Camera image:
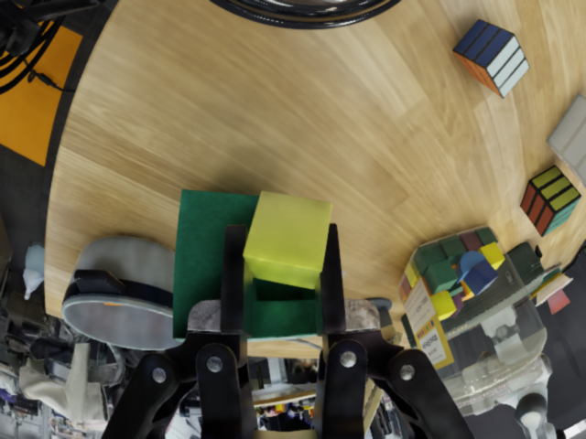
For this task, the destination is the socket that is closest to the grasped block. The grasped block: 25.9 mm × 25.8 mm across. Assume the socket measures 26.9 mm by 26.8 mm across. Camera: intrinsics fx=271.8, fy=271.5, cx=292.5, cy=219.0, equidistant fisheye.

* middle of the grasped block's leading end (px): (289, 254)
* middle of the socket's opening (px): (285, 270)
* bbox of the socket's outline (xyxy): [253, 241, 316, 301]
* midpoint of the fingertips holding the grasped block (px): (281, 237)
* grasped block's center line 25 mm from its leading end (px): (289, 229)
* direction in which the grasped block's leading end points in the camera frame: [-0.02, 0.46, 0.89]
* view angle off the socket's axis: 25 degrees
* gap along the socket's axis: 7.5 mm
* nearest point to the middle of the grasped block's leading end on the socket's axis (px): (290, 265)
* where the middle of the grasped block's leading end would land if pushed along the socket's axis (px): (283, 260)

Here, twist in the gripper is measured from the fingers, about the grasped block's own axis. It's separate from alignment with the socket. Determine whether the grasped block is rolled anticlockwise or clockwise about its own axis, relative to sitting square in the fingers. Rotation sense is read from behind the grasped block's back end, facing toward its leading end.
clockwise

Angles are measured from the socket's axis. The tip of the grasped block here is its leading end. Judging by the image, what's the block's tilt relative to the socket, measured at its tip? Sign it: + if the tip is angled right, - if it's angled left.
18°

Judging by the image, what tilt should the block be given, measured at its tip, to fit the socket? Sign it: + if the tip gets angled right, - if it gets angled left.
-18°

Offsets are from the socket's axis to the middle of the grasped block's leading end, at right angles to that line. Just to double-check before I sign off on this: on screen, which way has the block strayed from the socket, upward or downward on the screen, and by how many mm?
Upward, 4.6 mm

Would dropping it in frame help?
Yes

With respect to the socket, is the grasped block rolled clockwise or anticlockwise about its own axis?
clockwise
